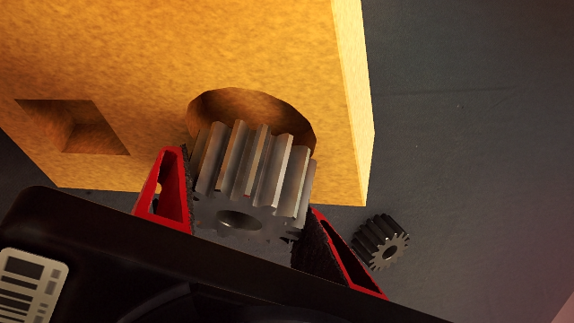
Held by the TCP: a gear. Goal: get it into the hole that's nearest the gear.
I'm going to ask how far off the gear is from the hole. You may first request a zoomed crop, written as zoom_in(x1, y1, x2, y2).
zoom_in(90, 0, 390, 300)
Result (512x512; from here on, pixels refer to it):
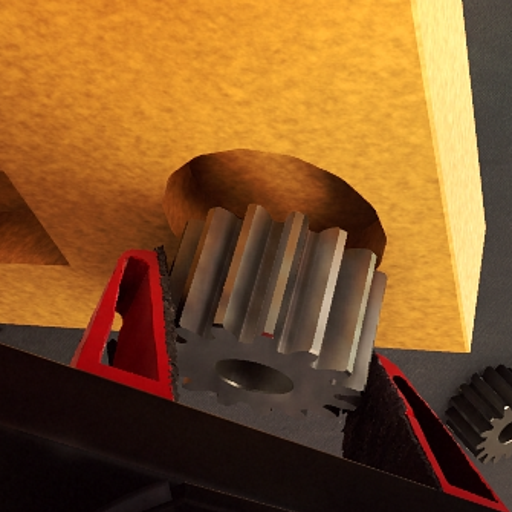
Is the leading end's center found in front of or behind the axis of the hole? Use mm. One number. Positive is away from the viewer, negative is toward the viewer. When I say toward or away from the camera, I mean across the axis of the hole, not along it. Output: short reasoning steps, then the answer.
Leading end at (283, 262), hole at (273, 228)
Gap along the axis ≈ 2.4 mm
Pushed straight in, it lands at (286, 253)
Its miss has a component of 20.6 px away from the viewer
Scale that way ≈ 2.87 px/mm
Offset = 20.6 / 2.87 = 7.2 mm
So: 7.2
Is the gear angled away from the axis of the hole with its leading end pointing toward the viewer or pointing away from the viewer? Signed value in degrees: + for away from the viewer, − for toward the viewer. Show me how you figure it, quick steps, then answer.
If it were straight, the gear would be seen about 56° from end-on
It's seen about 62° from end-on
Its tail end leans 62 - 56 = 6° away from the viewer, so its leading end points toward the viewer
So: -6
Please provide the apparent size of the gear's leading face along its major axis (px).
210 px
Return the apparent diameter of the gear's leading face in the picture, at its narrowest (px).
98 px
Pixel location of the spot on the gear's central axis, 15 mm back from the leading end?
(266, 329)
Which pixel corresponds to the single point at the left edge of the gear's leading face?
(181, 234)
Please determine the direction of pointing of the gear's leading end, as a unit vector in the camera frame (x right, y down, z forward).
[0.20, -0.86, 0.46]
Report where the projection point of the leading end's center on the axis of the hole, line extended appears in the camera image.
(270, 237)
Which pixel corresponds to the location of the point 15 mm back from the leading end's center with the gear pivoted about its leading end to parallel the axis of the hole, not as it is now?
(266, 325)
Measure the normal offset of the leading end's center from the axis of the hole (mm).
8.2 mm
